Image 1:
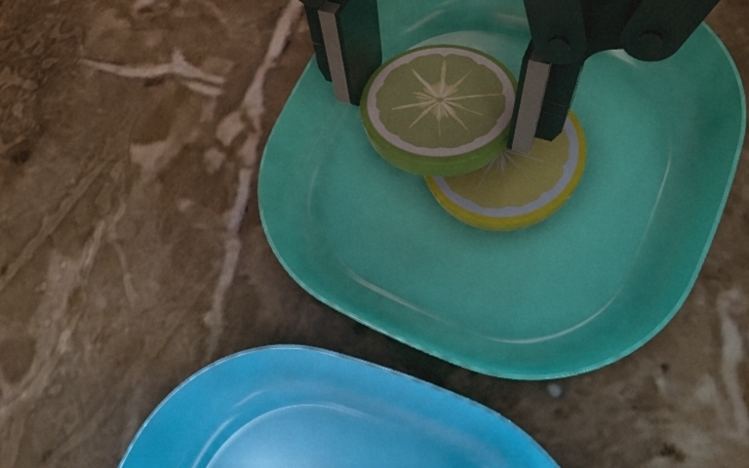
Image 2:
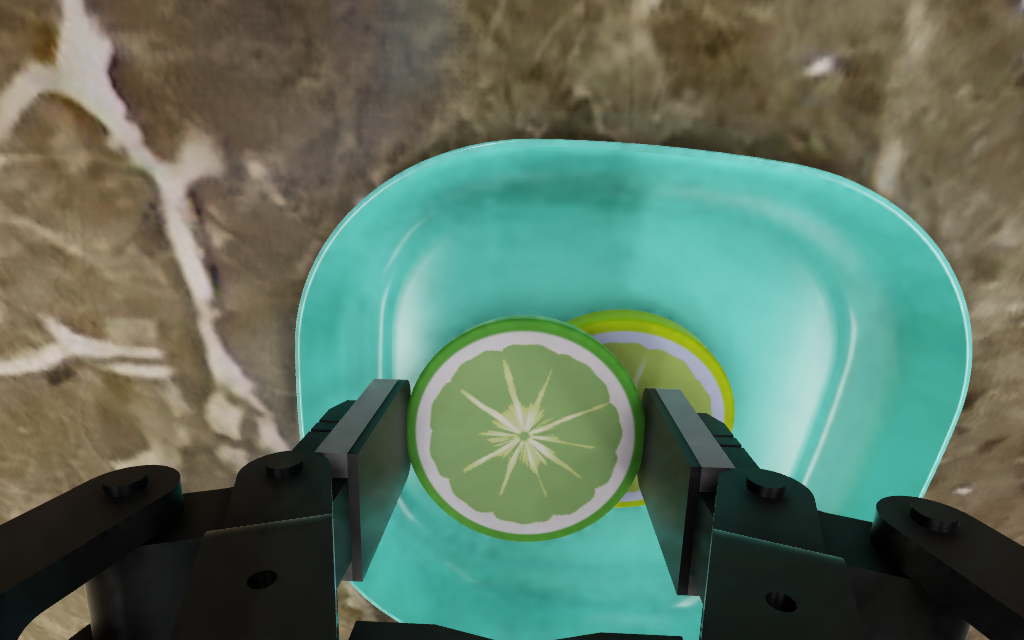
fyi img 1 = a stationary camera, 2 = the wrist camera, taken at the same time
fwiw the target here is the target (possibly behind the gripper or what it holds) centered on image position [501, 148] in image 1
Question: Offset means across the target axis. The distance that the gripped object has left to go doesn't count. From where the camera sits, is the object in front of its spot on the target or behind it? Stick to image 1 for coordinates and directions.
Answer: behind
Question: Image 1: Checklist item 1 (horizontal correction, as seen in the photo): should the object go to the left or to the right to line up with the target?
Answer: Right
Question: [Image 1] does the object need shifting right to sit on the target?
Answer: yes
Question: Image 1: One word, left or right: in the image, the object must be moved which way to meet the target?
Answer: right
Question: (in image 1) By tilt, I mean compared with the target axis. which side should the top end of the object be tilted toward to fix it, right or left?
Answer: left
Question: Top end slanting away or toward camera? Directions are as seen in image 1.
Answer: away
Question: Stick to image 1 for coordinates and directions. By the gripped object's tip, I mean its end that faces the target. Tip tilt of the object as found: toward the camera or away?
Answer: As found, the tip is tilted 10.4° toward the camera.
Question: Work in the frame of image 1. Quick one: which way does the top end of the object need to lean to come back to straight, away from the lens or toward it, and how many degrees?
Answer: Toward the lens, 10.4°
